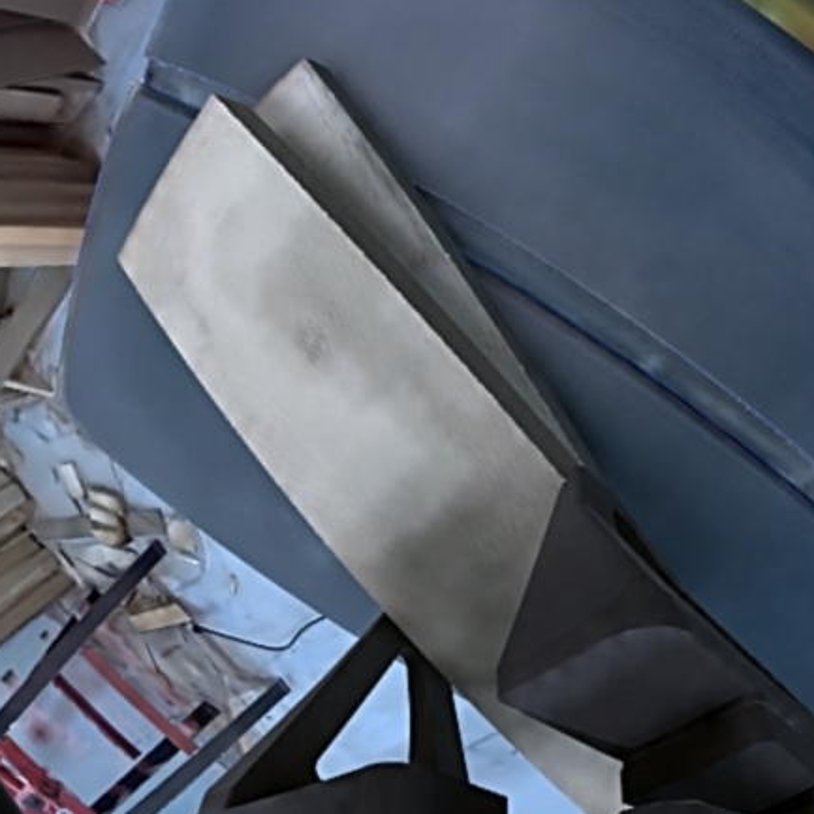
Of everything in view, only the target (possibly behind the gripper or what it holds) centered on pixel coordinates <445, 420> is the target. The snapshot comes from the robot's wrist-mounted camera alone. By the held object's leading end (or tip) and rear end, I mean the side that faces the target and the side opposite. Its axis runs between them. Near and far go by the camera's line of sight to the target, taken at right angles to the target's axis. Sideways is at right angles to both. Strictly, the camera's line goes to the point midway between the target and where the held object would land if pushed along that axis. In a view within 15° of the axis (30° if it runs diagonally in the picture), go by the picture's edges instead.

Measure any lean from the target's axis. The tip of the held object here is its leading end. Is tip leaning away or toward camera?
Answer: away
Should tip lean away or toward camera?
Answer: toward
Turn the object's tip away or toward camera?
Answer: toward
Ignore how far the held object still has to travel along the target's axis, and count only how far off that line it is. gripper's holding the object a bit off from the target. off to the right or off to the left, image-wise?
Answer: to the right
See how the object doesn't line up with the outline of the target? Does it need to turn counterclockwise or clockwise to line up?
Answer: clockwise
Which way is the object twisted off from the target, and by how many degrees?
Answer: Counterclockwise, 12°
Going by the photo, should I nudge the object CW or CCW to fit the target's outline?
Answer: Nudge it 12° CW.
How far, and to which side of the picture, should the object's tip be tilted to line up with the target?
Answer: 10° to the left
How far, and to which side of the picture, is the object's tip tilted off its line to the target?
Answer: 10° to the right
